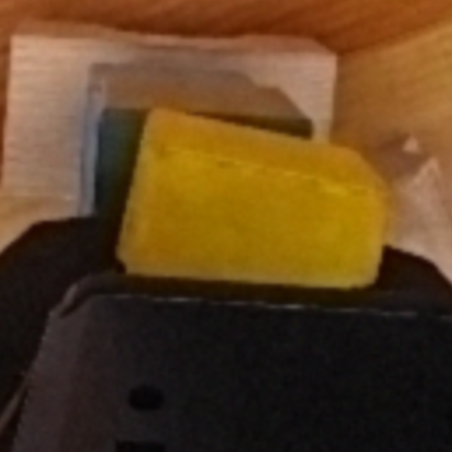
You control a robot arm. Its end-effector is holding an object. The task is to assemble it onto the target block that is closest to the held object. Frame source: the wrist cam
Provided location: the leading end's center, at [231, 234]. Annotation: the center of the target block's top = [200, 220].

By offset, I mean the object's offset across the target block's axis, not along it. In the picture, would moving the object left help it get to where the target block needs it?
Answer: Yes
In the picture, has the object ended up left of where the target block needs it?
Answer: No
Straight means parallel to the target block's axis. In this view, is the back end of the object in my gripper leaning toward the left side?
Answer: Yes
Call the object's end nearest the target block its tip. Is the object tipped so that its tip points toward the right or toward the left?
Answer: Its tip points toward the right.
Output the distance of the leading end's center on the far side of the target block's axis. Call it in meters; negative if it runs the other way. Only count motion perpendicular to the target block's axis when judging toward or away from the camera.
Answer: 0.002
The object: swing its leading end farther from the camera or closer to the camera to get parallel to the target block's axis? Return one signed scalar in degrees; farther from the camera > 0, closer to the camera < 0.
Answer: -3
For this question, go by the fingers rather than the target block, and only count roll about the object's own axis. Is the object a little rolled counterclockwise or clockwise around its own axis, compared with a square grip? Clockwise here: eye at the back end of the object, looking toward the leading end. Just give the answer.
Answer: clockwise
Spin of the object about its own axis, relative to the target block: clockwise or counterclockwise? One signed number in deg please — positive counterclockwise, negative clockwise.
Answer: -8
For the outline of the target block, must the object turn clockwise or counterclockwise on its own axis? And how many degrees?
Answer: 8 degrees counterclockwise
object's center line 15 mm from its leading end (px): [236, 264]
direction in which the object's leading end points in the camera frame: [-0.11, -0.03, 0.99]
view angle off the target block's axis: 16 degrees
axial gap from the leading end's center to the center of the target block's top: 0.005 m
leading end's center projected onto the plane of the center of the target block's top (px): [228, 224]
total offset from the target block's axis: 0.004 m
